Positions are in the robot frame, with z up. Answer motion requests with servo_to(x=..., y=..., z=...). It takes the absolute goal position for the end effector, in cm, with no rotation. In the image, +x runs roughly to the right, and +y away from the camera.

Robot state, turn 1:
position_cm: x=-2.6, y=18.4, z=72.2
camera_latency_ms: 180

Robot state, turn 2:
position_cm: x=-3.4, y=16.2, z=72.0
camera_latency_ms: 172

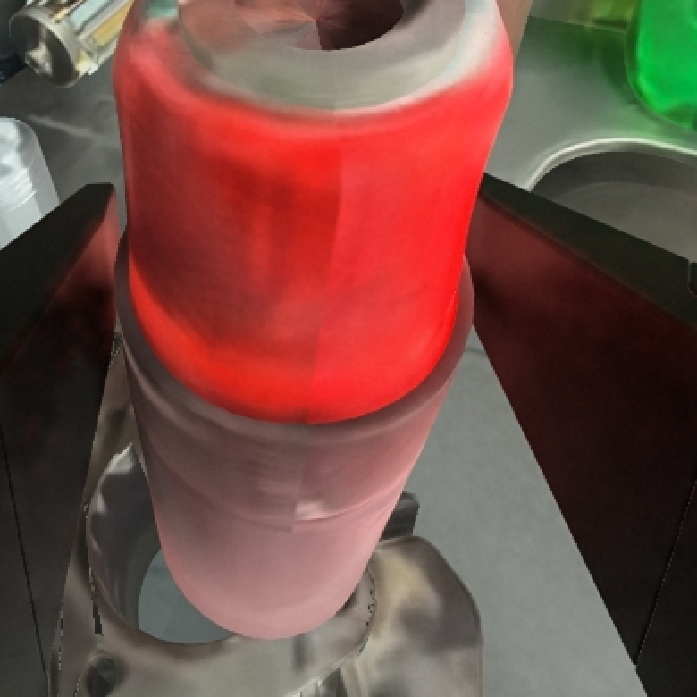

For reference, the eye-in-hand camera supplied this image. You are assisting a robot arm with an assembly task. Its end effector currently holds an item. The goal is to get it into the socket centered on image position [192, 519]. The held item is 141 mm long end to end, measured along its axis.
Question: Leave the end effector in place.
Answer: servo_to(x=-3.4, y=16.2, z=72.0)
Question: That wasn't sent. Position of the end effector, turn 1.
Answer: x=-2.6, y=18.4, z=72.2
